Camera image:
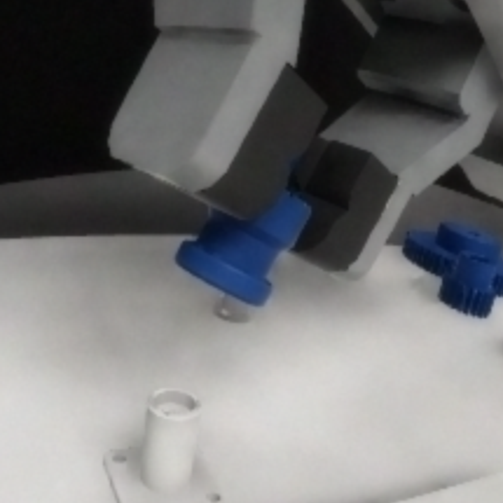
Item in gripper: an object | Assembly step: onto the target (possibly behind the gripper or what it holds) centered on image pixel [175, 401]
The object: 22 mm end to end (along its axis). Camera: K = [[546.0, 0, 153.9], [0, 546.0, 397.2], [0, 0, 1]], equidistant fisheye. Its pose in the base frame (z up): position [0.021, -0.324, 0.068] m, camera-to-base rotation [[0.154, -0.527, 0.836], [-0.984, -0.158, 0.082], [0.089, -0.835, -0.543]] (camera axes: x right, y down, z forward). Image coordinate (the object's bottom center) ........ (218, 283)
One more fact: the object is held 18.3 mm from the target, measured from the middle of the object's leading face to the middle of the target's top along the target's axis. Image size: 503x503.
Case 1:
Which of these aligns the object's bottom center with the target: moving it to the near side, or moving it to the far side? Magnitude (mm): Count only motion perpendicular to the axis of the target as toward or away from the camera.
3 mm to the near side

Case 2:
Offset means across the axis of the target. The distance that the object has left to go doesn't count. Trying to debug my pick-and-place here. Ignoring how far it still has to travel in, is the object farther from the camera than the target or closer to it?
Farther

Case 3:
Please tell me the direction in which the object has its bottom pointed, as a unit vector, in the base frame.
[-0.24, 0.33, -0.91]

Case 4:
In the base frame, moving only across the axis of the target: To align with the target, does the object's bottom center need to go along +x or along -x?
-x

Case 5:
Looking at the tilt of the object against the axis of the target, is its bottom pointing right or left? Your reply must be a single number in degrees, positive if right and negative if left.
-20

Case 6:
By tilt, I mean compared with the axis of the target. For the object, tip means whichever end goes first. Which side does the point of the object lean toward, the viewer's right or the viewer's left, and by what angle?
The viewer's left, 20°

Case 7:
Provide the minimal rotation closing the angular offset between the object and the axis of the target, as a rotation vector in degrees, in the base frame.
[-20, -14, 0]

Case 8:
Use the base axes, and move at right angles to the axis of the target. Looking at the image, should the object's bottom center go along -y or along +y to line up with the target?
+y

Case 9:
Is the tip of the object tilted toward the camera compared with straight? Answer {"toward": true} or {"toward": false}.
{"toward": true}

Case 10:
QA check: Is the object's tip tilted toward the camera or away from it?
The tip is tilted 14° toward the camera.
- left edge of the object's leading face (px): (172, 260)
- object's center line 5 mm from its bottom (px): (235, 252)
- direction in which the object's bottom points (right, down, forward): [-0.45, 0.84, 0.32]
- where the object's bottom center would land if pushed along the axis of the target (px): (200, 395)
